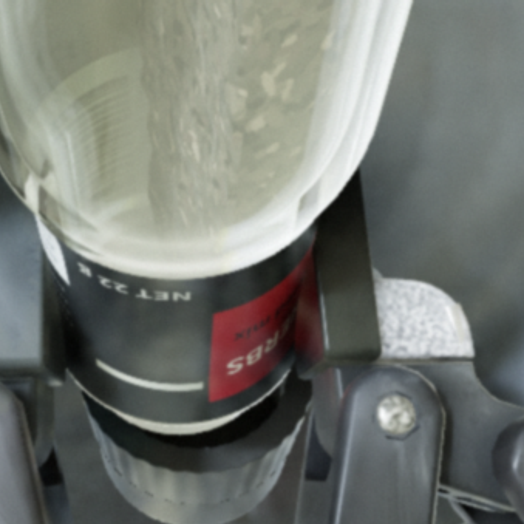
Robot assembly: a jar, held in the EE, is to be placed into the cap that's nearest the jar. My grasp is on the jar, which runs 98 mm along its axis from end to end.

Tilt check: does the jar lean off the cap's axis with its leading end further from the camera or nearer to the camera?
further
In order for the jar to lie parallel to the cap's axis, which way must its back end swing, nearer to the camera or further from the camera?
further
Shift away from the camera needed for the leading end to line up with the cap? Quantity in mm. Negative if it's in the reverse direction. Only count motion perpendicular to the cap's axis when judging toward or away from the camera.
2.4
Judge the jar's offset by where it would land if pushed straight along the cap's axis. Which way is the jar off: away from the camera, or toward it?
toward
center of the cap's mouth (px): (195, 360)
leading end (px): (178, 345)
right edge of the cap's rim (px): (299, 364)
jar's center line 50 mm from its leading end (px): (178, 154)
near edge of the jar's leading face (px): (175, 434)
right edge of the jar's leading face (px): (272, 347)
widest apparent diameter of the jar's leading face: 188 px
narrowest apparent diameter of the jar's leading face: 167 px
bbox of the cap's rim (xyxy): [94, 278, 298, 456]
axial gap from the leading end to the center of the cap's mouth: 9.4 mm
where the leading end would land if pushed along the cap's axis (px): (177, 371)
